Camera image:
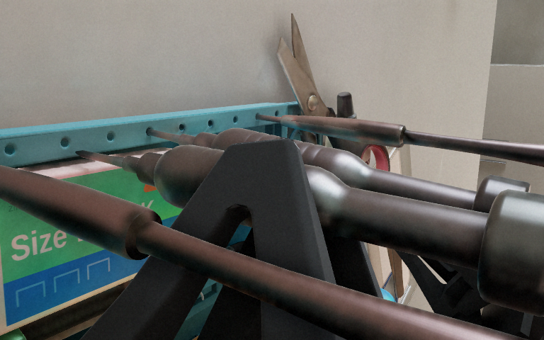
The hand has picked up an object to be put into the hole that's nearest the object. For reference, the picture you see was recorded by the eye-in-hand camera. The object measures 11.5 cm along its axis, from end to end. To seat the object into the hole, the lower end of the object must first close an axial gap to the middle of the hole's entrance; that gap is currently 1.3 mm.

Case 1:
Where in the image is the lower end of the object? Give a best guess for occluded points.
(76, 152)
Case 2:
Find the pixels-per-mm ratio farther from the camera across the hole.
3.3
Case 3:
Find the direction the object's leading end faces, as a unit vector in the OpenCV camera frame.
[-0.83, -0.16, 0.53]
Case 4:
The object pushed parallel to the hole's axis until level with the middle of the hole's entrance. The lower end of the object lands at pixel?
(73, 151)
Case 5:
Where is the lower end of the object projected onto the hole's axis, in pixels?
(68, 143)
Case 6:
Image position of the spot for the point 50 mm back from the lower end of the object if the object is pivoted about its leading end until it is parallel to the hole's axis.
(219, 178)
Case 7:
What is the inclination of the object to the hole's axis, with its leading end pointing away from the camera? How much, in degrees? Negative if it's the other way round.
0.1
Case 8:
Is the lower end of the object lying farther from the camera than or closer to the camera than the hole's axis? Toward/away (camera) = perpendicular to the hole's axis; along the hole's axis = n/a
Farther
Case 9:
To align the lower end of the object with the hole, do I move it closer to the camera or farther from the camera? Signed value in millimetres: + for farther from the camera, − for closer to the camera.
-3
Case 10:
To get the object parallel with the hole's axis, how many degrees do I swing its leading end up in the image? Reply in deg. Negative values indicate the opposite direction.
-1.3
